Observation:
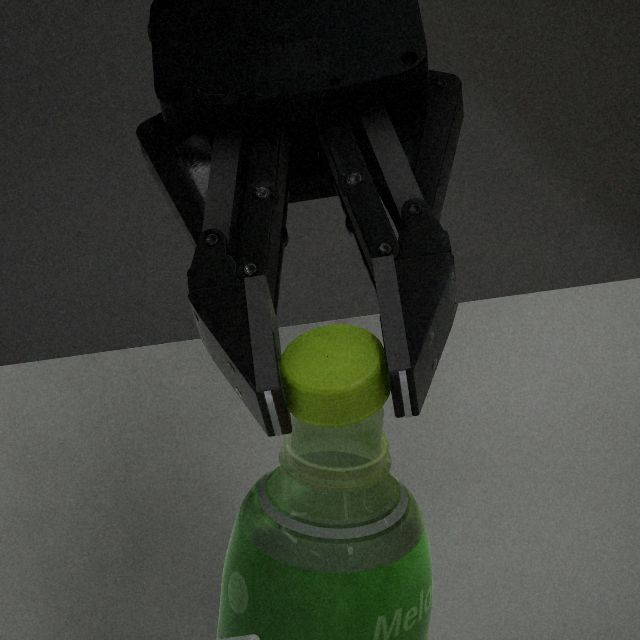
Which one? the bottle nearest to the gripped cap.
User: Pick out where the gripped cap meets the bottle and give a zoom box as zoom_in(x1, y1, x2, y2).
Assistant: zoom_in(270, 300, 430, 460)
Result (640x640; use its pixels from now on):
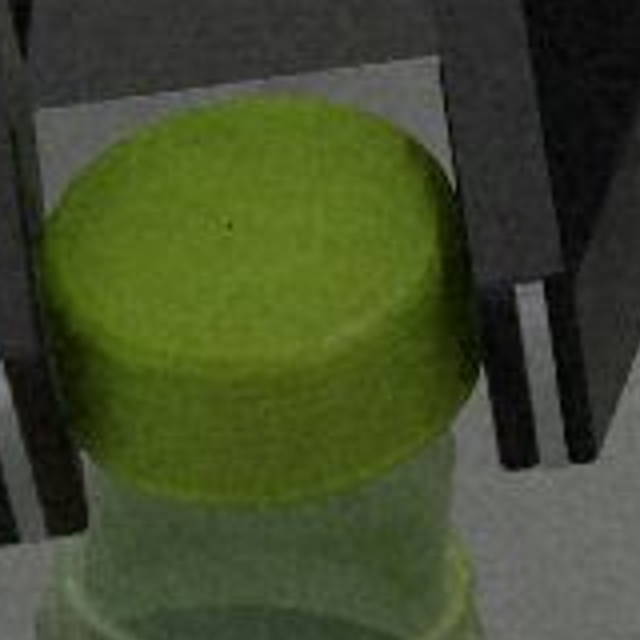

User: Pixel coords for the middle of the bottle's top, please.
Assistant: (273, 440)

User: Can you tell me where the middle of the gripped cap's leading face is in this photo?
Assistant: (270, 359)

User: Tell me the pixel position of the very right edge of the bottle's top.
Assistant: (459, 452)

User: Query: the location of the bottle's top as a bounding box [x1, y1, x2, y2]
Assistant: [88, 346, 456, 539]

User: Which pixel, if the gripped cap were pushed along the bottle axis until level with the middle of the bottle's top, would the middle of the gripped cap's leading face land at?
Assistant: (265, 440)

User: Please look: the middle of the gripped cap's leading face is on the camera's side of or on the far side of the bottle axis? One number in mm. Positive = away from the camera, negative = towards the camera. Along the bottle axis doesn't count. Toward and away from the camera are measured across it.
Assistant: 0.0

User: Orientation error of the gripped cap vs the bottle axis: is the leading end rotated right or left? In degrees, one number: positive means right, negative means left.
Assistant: 10.7

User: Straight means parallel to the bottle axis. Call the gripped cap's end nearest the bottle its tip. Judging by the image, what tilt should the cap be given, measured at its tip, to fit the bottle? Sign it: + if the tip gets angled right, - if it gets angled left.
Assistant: -10.7°

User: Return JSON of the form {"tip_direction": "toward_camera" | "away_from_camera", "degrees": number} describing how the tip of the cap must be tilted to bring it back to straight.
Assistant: {"tip_direction": "toward_camera", "degrees": 12.2}

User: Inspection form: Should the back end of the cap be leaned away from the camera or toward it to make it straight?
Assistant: The back end should be leaned 12.2° away from the camera.
